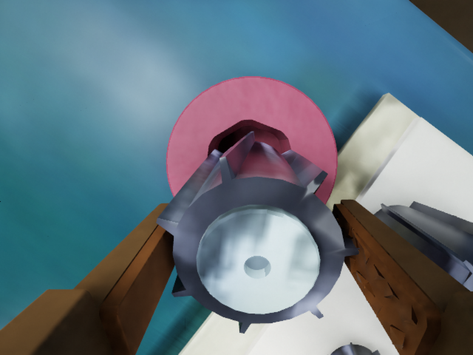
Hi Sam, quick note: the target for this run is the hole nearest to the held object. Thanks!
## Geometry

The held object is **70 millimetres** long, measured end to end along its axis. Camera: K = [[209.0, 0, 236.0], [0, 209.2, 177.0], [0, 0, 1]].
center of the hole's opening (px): (249, 167)
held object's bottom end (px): (251, 177)
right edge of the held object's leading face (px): (288, 178)
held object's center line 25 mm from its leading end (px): (252, 194)
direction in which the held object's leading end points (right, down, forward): [0.05, -0.28, 0.96]
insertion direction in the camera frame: [0.06, -0.16, 0.99]
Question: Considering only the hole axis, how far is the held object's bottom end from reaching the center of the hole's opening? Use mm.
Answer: Hard to tell from nearly end-on: roughly 0 to 11 mm. A side view would settle it.
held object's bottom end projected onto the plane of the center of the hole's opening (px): (251, 177)
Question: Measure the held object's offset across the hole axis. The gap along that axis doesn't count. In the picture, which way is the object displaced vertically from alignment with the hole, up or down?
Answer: Down
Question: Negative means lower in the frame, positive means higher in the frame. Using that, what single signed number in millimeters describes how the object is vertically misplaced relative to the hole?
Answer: -5.6 mm
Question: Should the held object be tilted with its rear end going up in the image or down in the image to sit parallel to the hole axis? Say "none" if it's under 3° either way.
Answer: up
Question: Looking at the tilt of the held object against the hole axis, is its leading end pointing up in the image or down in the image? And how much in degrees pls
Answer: 7° up
